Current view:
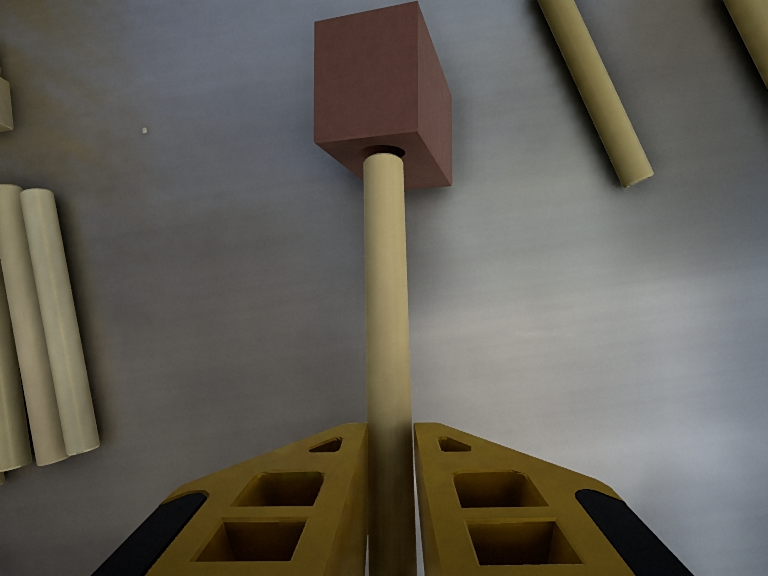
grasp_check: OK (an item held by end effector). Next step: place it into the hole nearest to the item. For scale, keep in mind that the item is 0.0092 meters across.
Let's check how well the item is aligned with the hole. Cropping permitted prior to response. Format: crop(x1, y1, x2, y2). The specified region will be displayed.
crop(260, 30, 550, 320)
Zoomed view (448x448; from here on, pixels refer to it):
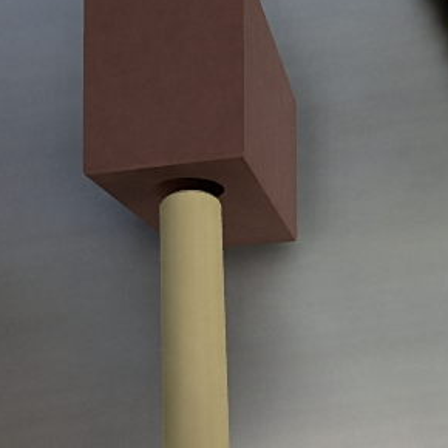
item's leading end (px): (190, 203)
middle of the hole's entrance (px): (188, 190)
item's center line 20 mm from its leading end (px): (193, 331)
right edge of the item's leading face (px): (221, 203)
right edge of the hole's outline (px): (224, 190)
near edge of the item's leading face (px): (190, 188)

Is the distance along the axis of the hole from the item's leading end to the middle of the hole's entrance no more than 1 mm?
no
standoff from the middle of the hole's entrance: 5 mm
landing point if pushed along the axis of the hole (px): (190, 170)
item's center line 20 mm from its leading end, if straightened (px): (190, 337)

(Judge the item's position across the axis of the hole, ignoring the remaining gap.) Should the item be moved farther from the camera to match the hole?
Yes

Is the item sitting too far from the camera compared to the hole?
No

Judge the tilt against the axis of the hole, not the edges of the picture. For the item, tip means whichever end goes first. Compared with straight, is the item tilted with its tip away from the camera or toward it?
It's tilted with its tip away from the camera.

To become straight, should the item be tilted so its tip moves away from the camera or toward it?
It should be tilted so its tip moves toward the camera.
